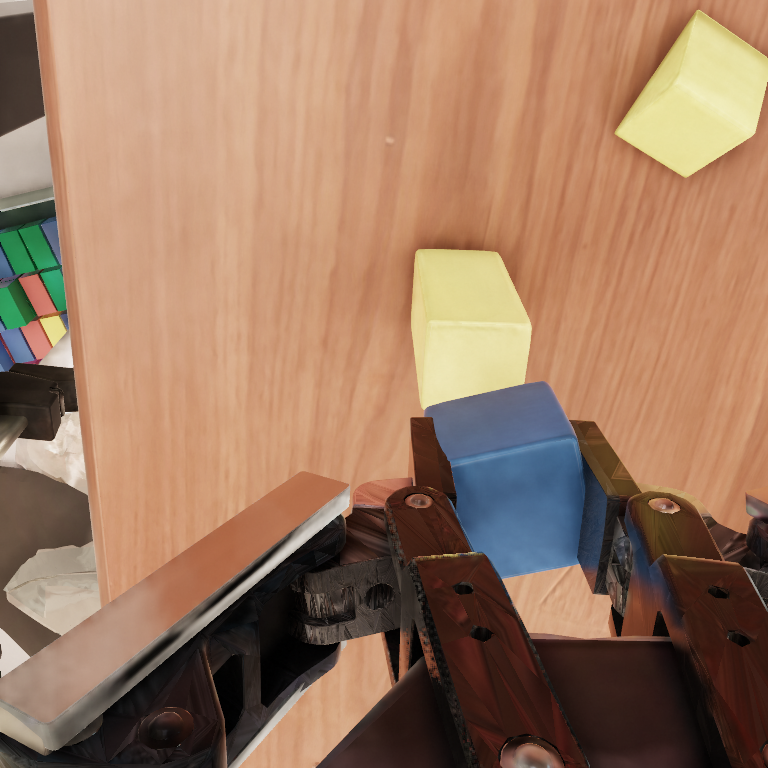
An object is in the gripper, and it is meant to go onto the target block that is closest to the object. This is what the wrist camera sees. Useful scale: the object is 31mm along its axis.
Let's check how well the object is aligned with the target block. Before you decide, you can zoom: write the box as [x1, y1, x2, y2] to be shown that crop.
[310, 230, 670, 590]
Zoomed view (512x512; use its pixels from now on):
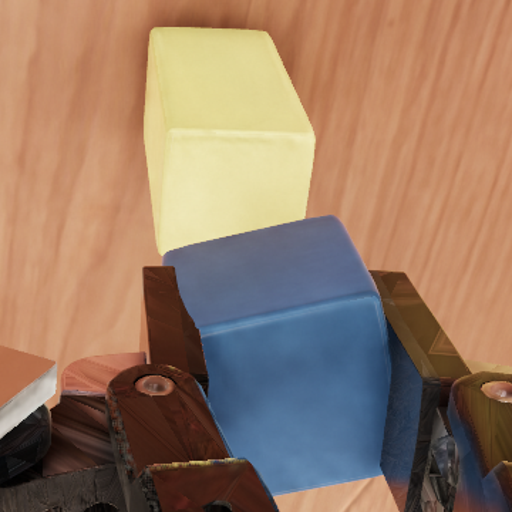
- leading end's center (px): x=263, y=308
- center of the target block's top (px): x=235, y=200
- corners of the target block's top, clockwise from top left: x=166, y=130, x=319, y=134, x=299, y=265, x=156, y=261
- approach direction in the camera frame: [-0.02, -0.49, 0.87]
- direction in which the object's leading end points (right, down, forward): [0.01, -0.38, 0.93]
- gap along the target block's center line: 34 mm
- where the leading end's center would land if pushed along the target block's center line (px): x=237, y=210
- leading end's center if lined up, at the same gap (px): x=260, y=297
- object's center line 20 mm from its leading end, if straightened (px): x=282, y=383
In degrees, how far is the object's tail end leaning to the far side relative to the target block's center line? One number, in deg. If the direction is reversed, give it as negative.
-8
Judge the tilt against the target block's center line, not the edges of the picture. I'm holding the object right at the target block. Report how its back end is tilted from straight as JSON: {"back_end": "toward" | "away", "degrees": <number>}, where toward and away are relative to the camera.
{"back_end": "toward", "degrees": 8}
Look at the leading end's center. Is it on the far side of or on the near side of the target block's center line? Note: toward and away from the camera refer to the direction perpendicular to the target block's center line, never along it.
far side
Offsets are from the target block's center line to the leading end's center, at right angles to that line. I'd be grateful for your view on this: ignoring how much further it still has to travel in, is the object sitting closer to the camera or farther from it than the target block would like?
farther
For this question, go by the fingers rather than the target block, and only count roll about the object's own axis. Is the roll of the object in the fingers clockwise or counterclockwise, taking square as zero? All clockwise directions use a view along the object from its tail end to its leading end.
counterclockwise
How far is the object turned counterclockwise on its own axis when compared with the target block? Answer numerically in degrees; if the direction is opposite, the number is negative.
+16
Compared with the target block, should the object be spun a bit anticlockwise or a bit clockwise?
clockwise
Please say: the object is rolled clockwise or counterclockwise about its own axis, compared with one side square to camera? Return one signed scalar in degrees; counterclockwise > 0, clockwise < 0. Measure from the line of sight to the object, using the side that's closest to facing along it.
-4
